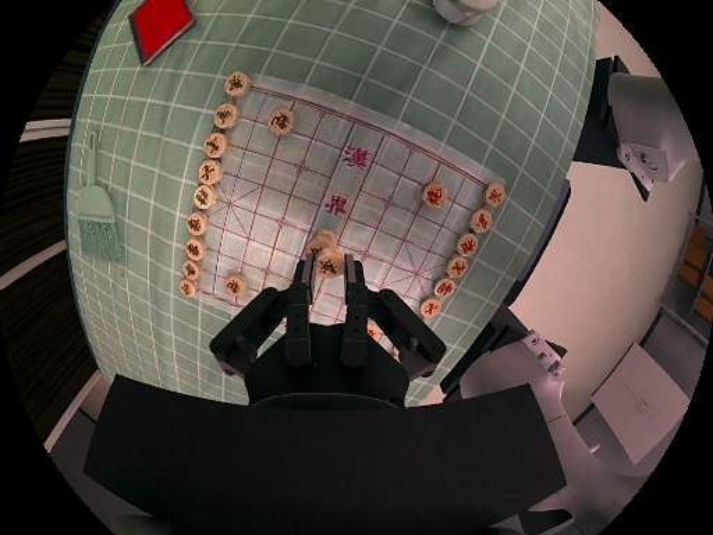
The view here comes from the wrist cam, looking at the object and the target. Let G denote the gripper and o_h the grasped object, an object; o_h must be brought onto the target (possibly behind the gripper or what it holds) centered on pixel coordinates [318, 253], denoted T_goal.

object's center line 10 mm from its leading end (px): (329, 267)
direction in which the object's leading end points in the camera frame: [-0.06, -0.60, 0.80]
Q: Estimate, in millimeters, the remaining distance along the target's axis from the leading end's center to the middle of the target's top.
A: Hard to tell from this far: roughly 0 to 10 mm. A closer look would settle it.
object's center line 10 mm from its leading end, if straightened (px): (329, 264)
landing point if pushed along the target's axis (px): (330, 257)
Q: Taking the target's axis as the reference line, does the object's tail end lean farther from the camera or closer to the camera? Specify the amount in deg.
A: Unclear from this view: probably between 1 degree closer and 28 degrees farther. A closer look or another angle would help.
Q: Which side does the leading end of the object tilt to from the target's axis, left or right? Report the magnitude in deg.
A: Hard to tell from this view: probably between 12 degrees left and 16 degrees right. A closer look or another angle would help.
